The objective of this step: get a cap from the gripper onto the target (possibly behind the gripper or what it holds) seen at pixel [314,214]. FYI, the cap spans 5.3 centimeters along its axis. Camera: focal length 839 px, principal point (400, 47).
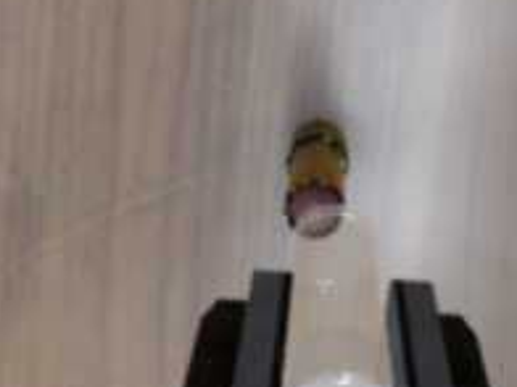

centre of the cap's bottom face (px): (333, 244)
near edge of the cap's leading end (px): (334, 204)
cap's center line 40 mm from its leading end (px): (336, 369)
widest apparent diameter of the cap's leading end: 88 px
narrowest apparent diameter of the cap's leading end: 78 px
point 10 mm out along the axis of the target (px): (313, 228)
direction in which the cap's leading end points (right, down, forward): [-0.09, -0.28, 0.96]
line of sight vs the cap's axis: 29°
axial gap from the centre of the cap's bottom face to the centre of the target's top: 0.0268 m
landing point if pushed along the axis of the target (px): (333, 202)

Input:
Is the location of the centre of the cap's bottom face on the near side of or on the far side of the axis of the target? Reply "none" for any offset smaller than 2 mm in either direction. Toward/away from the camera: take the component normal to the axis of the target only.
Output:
near side

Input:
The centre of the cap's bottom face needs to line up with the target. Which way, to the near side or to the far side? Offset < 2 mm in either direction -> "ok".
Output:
far side

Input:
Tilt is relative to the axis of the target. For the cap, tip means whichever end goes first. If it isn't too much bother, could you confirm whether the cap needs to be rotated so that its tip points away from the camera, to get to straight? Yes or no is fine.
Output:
Yes
